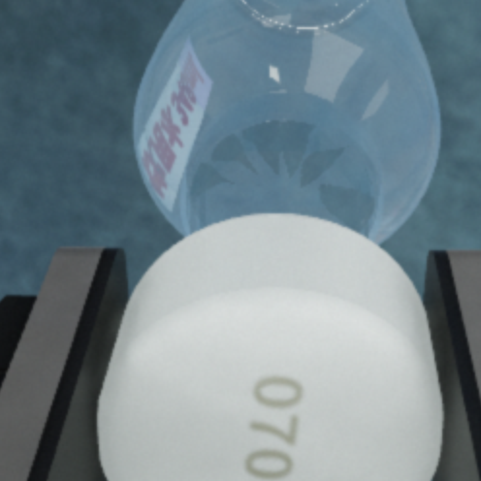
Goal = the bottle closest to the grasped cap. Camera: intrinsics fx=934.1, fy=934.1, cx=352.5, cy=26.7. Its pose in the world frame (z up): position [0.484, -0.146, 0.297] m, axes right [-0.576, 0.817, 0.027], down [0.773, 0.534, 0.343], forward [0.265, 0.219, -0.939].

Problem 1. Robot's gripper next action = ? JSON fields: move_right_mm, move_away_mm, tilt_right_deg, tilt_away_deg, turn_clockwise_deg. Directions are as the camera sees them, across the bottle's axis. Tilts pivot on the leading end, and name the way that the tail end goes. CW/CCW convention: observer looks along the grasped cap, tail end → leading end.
{"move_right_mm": -0.7, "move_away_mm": 8.8, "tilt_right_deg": -1, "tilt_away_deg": 0, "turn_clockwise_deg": 0}
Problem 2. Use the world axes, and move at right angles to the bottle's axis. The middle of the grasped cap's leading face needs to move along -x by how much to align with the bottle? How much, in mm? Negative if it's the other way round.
-8
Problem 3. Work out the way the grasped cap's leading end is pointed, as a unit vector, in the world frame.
[0.00, -0.02, -1.00]
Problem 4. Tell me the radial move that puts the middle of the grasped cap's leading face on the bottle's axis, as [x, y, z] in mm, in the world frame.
[8.0, 3.8, 0.0]
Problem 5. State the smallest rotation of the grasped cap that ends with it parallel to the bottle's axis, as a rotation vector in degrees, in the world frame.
[1, 0, 0]
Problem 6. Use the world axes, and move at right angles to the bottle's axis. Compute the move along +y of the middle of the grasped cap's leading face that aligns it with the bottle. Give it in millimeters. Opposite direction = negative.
4
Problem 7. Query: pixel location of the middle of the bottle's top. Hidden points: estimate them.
(279, 231)
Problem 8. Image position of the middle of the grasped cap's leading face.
(276, 339)
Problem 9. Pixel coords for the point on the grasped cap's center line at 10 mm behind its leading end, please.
(273, 400)
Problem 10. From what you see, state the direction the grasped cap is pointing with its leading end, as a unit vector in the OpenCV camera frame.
[-0.04, -0.35, 0.94]
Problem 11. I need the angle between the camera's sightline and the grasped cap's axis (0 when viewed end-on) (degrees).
39
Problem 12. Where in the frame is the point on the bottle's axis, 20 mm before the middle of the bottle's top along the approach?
(273, 310)
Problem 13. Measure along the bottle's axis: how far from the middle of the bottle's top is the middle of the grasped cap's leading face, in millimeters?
37 mm
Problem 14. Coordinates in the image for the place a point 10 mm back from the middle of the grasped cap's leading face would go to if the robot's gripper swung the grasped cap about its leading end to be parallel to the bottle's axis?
(272, 399)
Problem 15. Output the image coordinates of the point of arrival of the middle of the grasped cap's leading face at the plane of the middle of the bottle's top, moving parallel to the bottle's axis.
(288, 182)
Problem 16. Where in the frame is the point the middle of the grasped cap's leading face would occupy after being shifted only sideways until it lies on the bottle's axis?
(265, 398)
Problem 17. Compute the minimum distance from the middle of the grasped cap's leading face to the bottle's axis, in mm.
9
